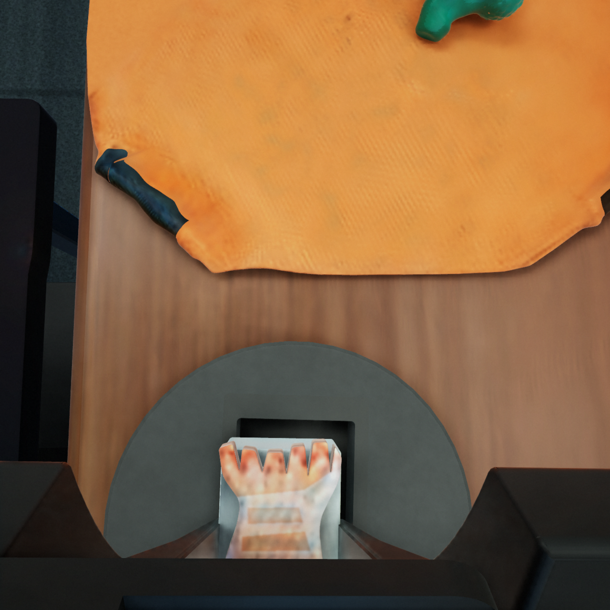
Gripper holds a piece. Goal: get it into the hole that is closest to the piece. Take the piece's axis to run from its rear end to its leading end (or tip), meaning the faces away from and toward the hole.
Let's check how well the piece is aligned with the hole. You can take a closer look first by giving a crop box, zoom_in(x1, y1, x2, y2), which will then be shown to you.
zoom_in(90, 250, 450, 610)
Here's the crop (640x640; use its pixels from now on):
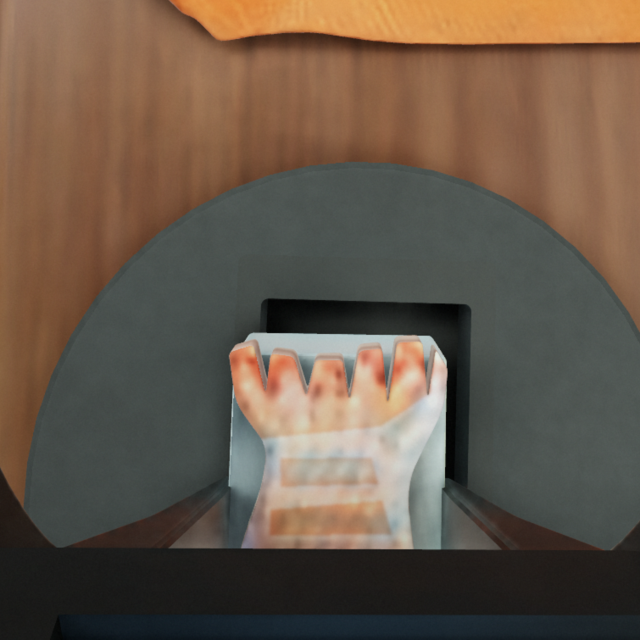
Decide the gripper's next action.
Shift the piece 5 mm right and 3 mm closer to the camera. Then guide it straight in.
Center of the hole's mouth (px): (360, 492)
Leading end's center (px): (335, 512)
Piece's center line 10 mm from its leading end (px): (335, 533)
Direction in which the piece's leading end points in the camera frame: [-0.05, 0.11, 0.99]
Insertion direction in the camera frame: [-0.06, 0.12, 0.99]
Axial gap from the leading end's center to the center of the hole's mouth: 1 mm
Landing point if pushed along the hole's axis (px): (335, 509)
